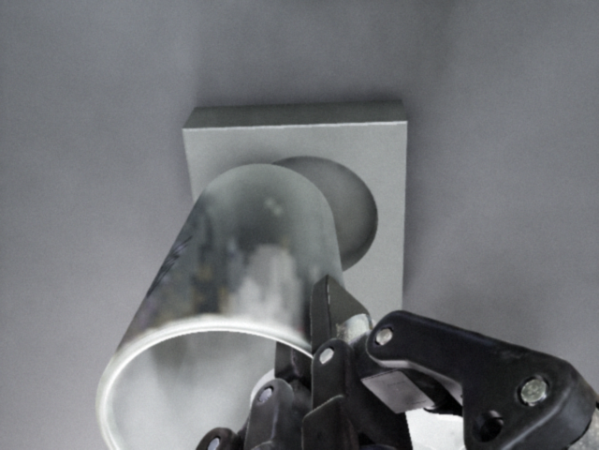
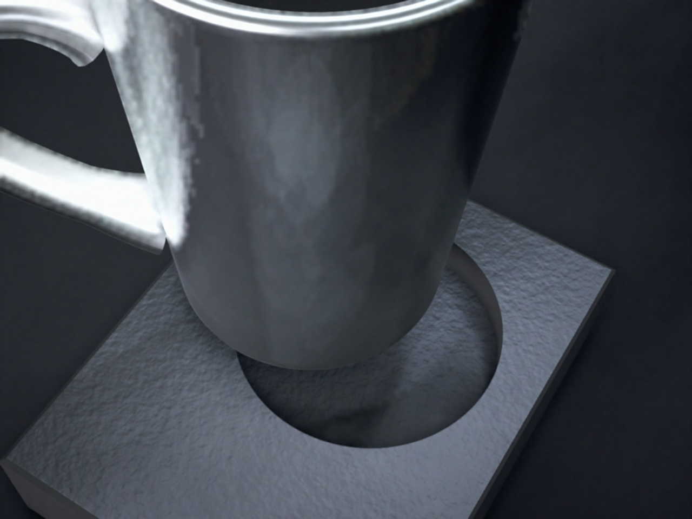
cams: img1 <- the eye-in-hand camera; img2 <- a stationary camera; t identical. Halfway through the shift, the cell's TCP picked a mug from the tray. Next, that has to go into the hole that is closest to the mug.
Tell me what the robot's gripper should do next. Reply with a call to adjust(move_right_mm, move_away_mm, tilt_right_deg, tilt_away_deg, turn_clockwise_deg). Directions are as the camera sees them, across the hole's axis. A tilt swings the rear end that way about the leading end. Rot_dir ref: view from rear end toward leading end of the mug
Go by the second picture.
adjust(15.3, -13.8, -1, 1, 0)
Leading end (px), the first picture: [263, 226]
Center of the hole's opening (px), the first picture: [306, 221]
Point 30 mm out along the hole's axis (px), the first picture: [303, 253]
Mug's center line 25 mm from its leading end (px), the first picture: [259, 254]
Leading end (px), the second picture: [310, 256]
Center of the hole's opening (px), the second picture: [368, 323]
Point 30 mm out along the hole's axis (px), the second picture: [371, 260]
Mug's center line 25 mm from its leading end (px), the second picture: [311, 200]
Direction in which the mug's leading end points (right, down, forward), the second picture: [-0.03, 0.54, 0.84]
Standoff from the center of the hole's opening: 10.6 mm
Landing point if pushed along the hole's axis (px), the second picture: [311, 278]
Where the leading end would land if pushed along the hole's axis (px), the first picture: [266, 215]
